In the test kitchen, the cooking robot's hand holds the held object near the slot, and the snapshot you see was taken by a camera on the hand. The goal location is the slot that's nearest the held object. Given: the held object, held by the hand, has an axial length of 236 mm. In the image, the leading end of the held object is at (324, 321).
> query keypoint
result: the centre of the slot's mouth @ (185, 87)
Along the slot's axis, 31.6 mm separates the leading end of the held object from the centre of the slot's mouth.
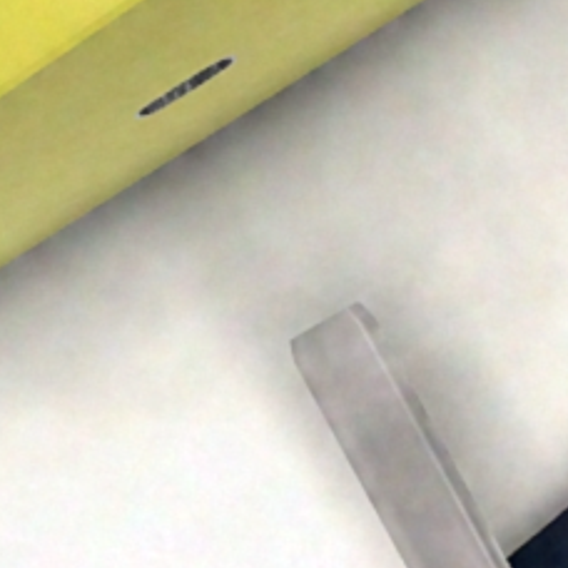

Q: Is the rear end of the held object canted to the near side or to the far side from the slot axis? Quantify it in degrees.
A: 5 degrees to the near side
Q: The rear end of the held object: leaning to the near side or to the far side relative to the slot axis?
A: Near side
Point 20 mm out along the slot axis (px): (273, 239)
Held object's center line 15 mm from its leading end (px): (384, 432)
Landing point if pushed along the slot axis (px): (184, 78)
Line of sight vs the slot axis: 73 degrees
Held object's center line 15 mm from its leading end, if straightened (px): (386, 430)
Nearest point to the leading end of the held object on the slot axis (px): (322, 324)
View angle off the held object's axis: 82 degrees
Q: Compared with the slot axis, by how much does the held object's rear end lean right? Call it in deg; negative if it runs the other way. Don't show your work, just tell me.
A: -1
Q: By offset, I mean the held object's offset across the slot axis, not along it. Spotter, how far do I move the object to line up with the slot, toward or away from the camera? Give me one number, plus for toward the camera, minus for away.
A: -3.1 mm
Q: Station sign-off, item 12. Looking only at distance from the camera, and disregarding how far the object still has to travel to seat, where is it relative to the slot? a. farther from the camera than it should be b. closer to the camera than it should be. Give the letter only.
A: b
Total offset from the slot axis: 3.1 mm
